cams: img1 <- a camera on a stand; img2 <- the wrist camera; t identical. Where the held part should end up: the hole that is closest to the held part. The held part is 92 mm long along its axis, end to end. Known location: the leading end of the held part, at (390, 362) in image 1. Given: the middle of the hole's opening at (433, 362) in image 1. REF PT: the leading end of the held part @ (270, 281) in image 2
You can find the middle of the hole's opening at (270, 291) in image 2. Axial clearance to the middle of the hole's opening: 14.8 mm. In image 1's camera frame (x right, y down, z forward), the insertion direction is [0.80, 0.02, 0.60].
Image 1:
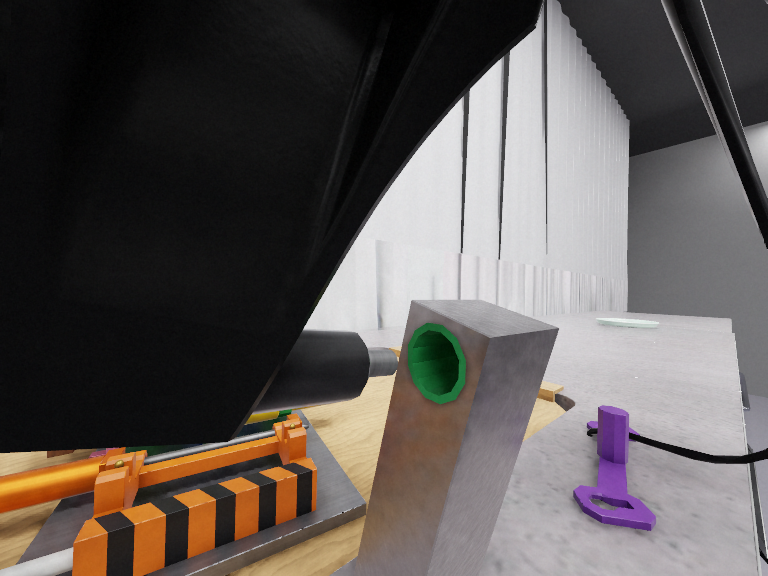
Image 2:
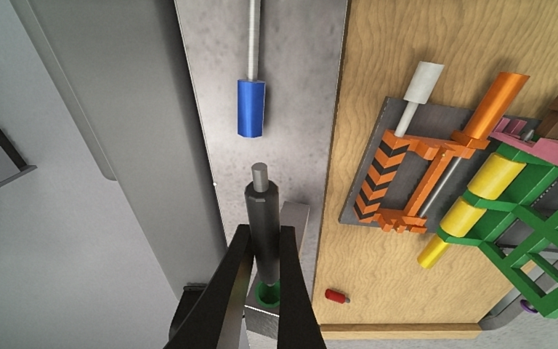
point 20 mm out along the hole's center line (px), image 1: (372, 373)
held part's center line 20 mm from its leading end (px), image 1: (313, 366)
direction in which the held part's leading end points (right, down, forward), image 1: [0.76, 0.13, 0.64]
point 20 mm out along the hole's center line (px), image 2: (270, 274)
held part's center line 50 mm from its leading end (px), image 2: (266, 234)
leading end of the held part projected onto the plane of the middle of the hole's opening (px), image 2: (270, 294)
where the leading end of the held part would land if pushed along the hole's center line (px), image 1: (433, 355)
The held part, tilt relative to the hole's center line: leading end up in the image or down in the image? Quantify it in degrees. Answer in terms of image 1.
down, 5°
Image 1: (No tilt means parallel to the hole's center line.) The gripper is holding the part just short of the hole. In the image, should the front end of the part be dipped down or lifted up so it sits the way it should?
up
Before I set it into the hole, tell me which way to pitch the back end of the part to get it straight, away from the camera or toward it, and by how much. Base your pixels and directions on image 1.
Away from the camera by 5°
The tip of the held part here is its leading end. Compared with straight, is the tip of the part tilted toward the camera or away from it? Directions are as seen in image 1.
The tip is tilted 5° away from the camera.
